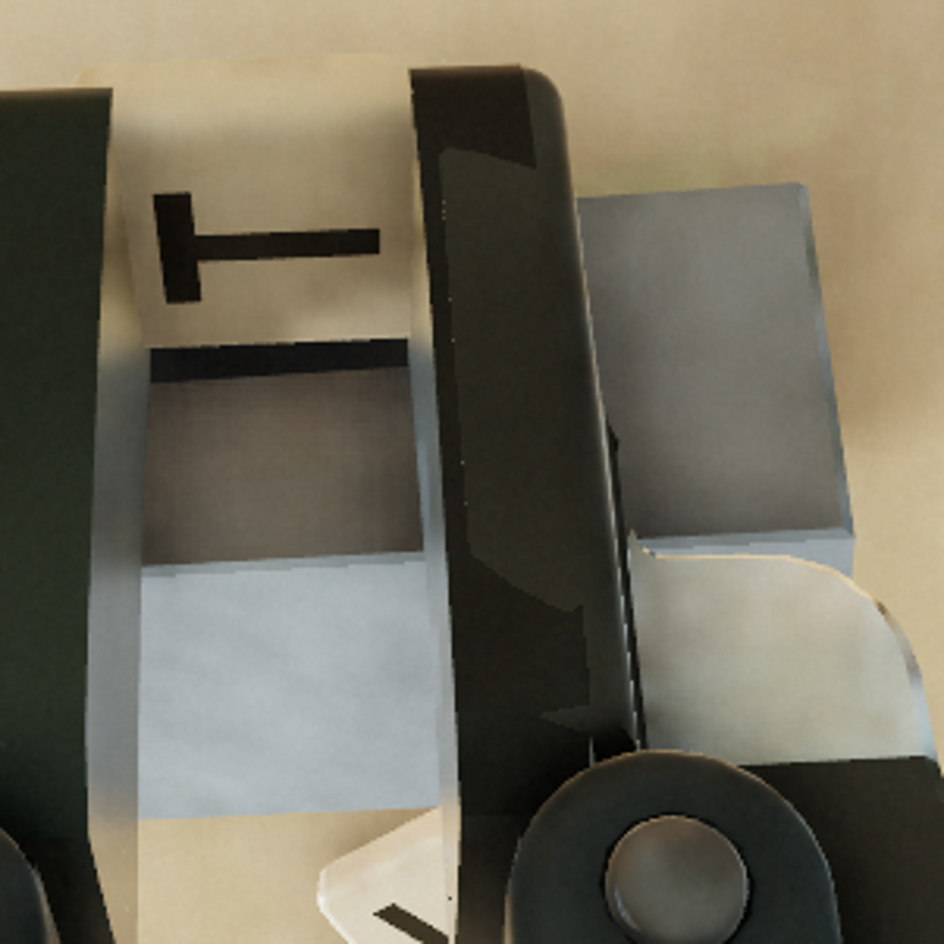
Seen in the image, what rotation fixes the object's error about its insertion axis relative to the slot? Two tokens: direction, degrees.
clockwise 3
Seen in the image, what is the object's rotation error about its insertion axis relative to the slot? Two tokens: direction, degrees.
anticlockwise 3
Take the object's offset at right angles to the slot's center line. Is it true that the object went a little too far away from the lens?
No
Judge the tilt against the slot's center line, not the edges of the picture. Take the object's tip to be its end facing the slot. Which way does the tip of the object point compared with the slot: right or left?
Left
